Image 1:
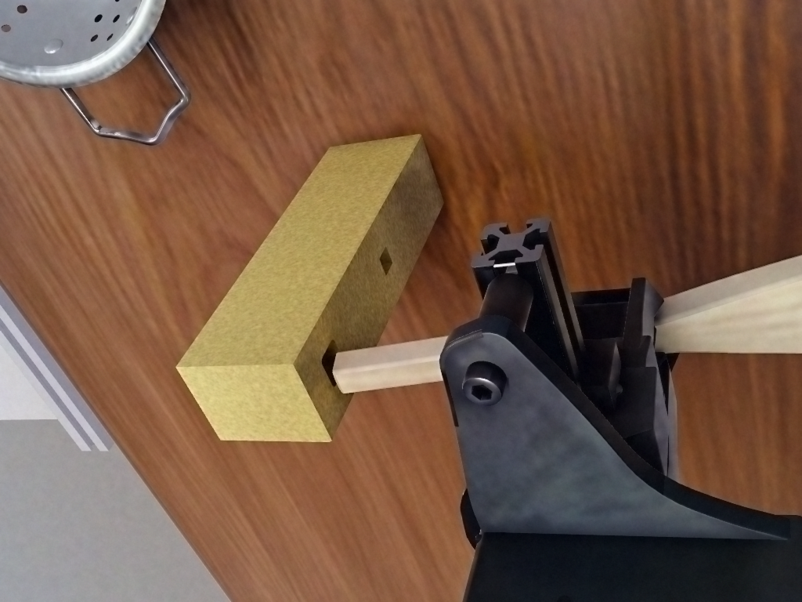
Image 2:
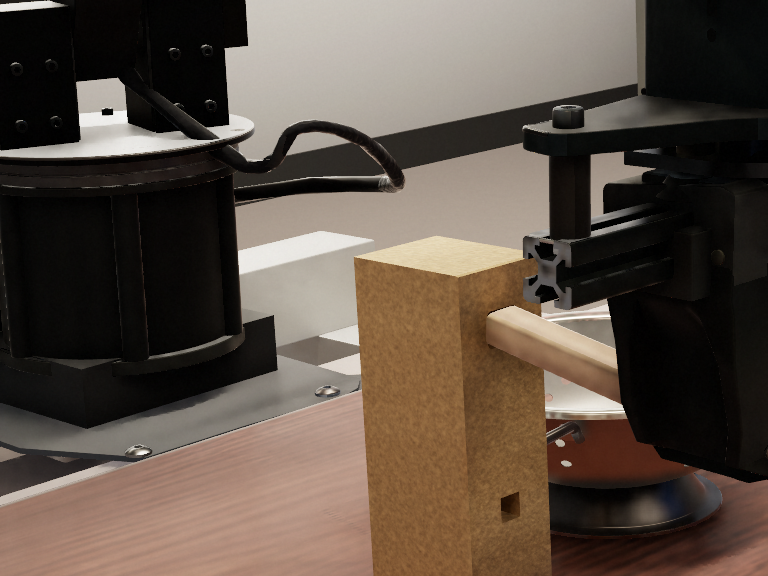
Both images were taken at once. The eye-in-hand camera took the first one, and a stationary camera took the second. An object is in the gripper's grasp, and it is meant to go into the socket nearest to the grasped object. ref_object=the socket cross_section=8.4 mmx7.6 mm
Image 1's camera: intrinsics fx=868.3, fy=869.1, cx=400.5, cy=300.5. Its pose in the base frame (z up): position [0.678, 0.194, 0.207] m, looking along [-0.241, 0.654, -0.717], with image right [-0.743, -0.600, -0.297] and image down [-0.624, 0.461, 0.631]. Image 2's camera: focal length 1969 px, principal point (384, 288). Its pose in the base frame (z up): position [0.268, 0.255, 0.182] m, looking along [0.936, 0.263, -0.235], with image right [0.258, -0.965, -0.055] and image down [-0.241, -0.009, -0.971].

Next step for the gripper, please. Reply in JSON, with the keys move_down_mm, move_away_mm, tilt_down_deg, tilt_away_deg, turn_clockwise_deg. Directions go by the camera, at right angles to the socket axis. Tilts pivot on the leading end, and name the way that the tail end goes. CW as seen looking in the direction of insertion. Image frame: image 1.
{"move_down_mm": -2.2, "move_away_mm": -0.4, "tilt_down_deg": 6, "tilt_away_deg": -7, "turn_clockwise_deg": 5}
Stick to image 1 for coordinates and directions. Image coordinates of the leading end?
(337, 373)
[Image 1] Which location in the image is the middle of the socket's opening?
(333, 363)
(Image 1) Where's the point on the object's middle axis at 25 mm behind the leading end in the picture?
(446, 359)
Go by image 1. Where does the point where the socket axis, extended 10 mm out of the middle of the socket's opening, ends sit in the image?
(373, 362)
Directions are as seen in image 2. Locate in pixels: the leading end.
(498, 323)
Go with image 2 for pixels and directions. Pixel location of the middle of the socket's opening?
(502, 326)
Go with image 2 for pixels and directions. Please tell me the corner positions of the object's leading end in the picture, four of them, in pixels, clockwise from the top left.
(484, 313), (512, 302), (511, 333), (484, 344)
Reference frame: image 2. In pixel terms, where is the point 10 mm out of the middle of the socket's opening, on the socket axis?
(539, 334)
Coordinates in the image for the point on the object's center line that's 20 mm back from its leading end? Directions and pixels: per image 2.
(573, 355)
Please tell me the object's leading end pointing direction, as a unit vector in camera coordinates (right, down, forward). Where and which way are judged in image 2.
[-0.67, -0.29, 0.69]
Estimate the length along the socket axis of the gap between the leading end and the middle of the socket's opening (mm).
0.8
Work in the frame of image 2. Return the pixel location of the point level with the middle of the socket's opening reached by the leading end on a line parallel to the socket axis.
(495, 322)
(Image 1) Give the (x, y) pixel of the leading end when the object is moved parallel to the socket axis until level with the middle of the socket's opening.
(334, 373)
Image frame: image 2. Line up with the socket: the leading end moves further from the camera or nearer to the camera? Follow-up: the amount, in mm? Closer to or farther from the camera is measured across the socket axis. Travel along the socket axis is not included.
2.2 mm further
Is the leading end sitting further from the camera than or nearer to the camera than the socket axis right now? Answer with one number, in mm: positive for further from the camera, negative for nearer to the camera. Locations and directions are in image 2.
-2.2
